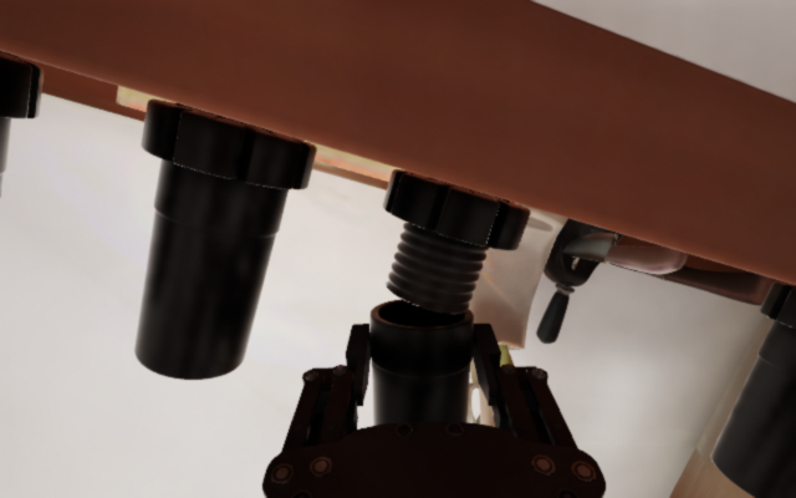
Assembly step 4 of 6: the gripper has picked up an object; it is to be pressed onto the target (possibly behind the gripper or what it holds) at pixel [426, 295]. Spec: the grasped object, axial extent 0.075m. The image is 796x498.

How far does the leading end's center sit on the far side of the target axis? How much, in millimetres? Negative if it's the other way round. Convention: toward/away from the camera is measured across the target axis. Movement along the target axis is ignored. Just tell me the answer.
-0.1
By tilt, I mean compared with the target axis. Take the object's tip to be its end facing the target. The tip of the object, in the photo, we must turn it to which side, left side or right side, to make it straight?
right
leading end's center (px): (421, 311)
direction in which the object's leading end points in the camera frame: [0.01, -0.99, -0.16]
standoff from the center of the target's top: 7.6 mm
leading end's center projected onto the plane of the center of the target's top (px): (426, 295)
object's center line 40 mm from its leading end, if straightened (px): (394, 394)
